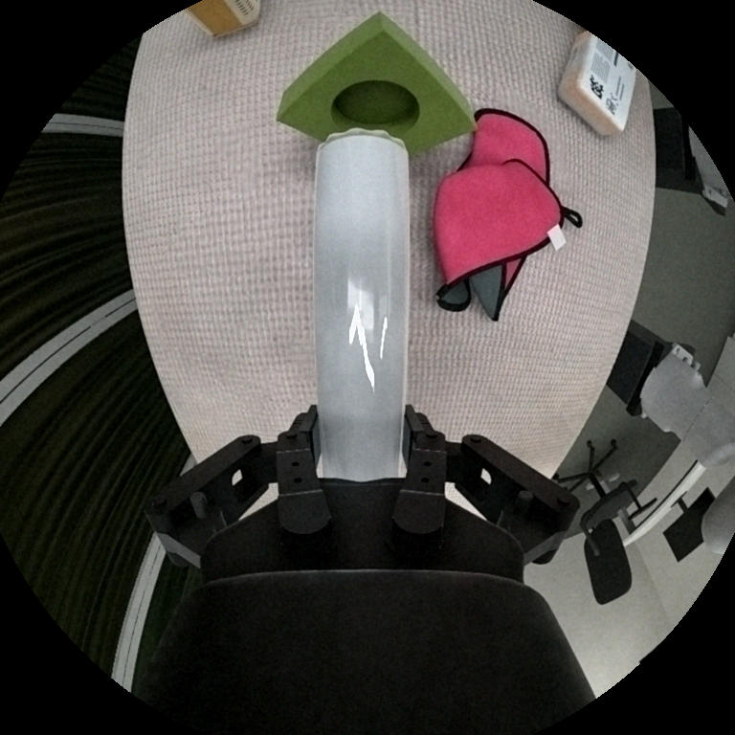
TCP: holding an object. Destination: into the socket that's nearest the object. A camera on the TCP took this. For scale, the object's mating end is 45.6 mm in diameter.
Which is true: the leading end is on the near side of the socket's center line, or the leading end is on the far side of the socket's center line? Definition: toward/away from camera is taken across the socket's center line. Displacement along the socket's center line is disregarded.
Near side
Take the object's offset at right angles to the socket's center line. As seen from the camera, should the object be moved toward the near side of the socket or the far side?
far
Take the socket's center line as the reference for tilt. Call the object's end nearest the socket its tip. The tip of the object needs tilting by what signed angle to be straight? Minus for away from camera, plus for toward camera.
-14°
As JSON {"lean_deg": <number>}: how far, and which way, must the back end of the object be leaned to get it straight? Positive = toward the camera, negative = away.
{"lean_deg": 14}
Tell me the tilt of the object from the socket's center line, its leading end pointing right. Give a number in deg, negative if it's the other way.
1
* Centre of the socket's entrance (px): (375, 112)
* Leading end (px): (362, 150)
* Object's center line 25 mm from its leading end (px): (361, 192)
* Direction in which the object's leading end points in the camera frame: [0.00, -0.97, -0.26]
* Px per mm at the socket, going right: 1.7
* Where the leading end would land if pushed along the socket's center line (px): (362, 109)
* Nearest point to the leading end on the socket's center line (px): (377, 153)
